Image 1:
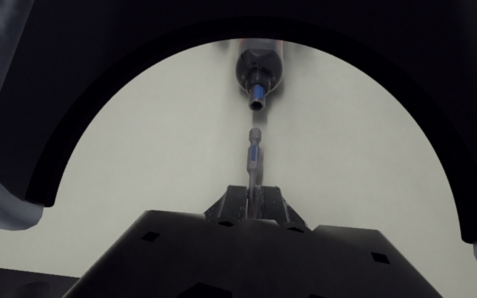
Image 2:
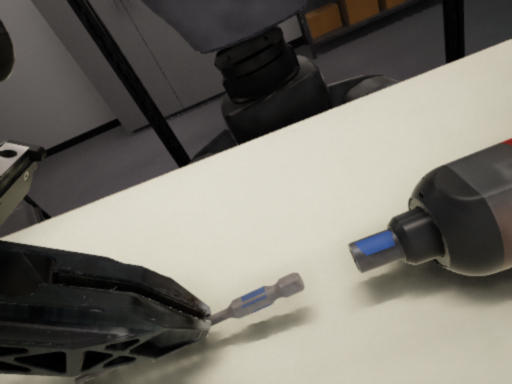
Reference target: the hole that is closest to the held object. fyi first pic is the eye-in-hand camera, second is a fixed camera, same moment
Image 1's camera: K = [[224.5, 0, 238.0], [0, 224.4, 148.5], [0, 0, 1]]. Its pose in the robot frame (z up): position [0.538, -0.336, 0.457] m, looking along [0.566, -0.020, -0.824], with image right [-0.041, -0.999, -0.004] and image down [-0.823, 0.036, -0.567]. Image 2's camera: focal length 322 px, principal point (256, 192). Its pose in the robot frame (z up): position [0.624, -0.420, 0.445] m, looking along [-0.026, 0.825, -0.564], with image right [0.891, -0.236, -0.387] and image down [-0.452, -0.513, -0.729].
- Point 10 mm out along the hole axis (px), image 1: (255, 117)
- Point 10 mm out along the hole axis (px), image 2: (325, 269)
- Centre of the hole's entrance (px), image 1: (256, 106)

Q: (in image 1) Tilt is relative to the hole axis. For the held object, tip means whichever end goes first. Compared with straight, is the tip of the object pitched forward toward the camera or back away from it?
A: The tip is pitched forward toward the camera.

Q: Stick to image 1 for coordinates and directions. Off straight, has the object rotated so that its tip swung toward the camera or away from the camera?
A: Toward the camera
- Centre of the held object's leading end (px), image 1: (255, 130)
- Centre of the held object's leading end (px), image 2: (301, 280)
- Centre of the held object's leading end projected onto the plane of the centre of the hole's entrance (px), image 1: (257, 106)
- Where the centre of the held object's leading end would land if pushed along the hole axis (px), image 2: (354, 260)
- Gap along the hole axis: 19 mm
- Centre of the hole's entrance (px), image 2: (354, 258)
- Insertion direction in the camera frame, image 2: [0.92, -0.38, -0.13]
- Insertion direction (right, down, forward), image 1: [0.09, -0.82, 0.57]
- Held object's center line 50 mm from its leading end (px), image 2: (179, 335)
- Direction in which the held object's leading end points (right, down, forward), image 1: [0.09, -0.87, 0.48]

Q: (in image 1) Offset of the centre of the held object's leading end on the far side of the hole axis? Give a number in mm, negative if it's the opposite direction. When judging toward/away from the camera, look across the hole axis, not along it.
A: 1

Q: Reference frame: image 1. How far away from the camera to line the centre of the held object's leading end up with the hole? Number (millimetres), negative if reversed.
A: -1

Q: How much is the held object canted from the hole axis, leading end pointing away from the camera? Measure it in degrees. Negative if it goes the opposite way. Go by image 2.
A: -4

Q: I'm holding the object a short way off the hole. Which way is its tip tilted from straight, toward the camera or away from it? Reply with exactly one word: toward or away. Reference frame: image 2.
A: toward
